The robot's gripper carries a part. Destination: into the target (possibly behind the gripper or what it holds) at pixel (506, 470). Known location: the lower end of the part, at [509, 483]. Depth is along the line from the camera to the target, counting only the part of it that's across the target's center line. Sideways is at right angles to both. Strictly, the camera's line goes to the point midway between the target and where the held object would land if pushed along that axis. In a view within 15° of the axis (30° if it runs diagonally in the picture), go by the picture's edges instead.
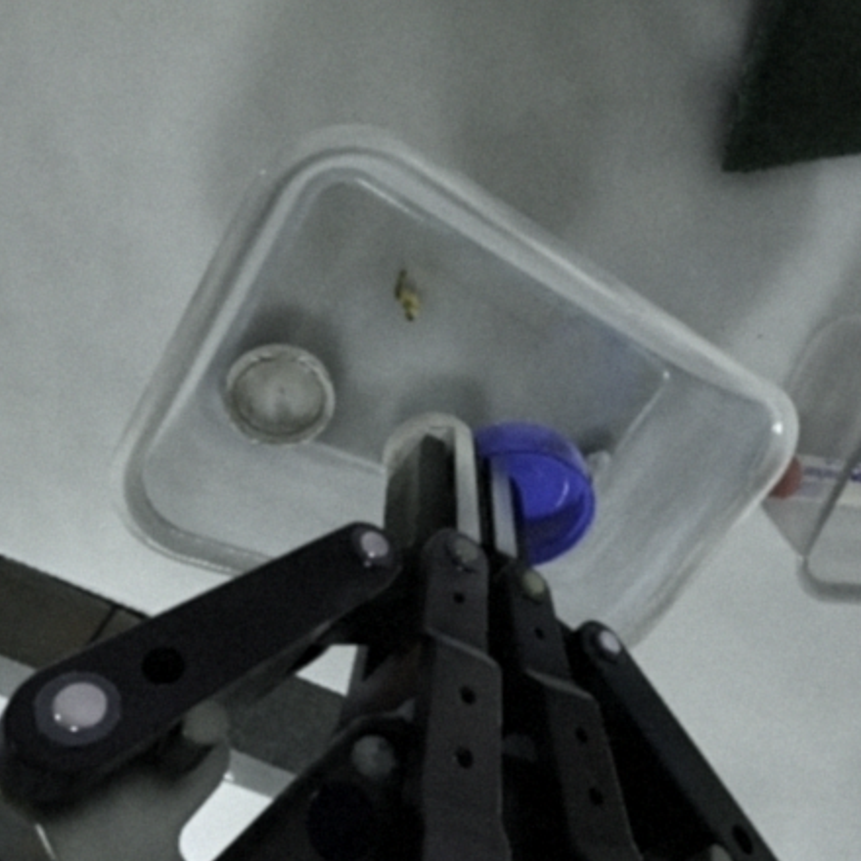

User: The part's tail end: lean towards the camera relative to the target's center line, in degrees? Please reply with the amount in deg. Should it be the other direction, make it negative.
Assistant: -2
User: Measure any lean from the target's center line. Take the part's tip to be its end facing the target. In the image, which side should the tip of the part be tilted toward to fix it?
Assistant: Left
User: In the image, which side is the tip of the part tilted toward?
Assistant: Right
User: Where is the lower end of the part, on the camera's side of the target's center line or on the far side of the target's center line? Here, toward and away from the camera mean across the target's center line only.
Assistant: camera's side
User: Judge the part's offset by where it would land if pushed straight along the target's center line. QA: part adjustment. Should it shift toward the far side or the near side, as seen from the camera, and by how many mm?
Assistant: Far side, 2 mm
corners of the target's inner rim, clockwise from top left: [316, 97], [815, 427], [609, 673], [93, 528]
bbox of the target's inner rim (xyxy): [93, 97, 815, 673]
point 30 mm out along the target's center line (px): [543, 540]
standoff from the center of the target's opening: 8 mm
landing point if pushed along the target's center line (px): [501, 467]
